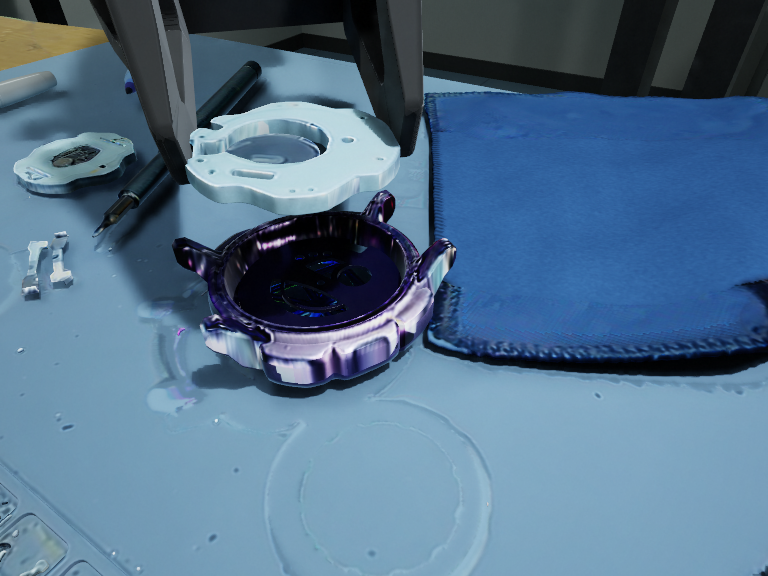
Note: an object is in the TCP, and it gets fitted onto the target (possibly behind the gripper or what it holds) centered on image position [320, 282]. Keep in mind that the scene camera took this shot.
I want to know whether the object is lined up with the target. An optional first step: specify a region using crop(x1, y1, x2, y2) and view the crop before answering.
crop(140, 50, 530, 440)
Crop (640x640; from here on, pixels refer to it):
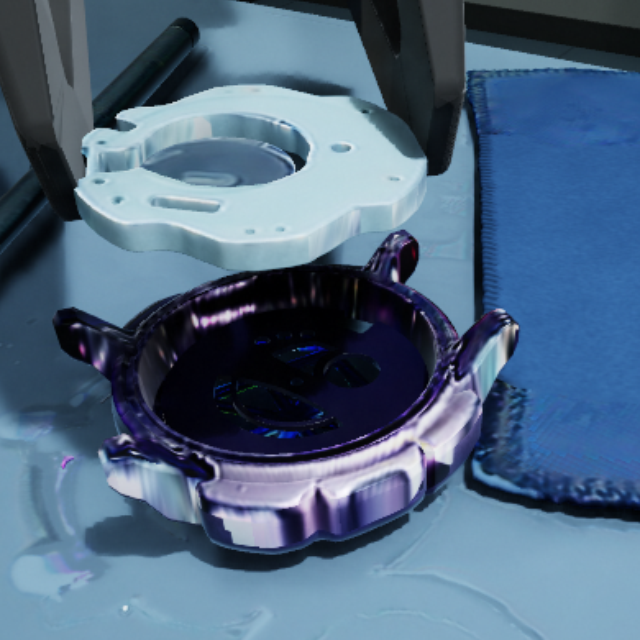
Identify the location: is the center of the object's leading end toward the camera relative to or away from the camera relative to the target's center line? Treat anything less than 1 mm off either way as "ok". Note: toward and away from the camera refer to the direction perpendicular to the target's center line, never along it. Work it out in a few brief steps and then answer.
Lower end at (255, 177), target at (296, 381)
Gap along the axis ≈ 32.6 mm
Pushed straight on, it lands at (282, 393)
Its miss has a component of 9.9 px toward the camera
Scale that way ≈ 4.44 px/mm
Offset = 9.9 / 4.44 = 2.2 mm
Answer: Toward
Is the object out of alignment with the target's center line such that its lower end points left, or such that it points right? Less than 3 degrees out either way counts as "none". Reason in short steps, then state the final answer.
Lower end at (255, 177)
10 mm back along its center line: (247, 92)
If it were straight, that would be at (244, 91)
The difference has a component of 2.5 px right
At about 9.37 px/mm, that's 2.5 / 9.37 = 0.3 mm
Its top leans asin(0.3 / 10) = 2° that way, so its lower end points left
Answer: none
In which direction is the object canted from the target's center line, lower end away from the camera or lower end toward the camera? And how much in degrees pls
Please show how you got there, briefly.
Lower end at (255, 177)
10 mm back along its center line: (247, 92)
If it were straight, that would be at (244, 91)
The difference has a component of 1.1 px toward the camera
At about 3.33 px/mm, that's 1.1 / 3.33 = 0.3 mm
Its top leans asin(0.3 / 10) = 2° that way, so its lower end points away from the camera
Answer: Away, 2 degrees
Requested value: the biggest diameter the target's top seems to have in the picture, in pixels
269 px
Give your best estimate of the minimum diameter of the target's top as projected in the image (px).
167 px
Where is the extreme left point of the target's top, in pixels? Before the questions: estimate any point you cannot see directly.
(160, 397)
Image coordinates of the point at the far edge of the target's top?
(287, 307)
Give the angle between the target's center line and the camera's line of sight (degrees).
51 degrees
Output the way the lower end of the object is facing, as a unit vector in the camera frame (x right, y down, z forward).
[-0.03, 0.75, 0.66]
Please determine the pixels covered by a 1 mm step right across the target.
7.0
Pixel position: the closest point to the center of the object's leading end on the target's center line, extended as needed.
(273, 167)
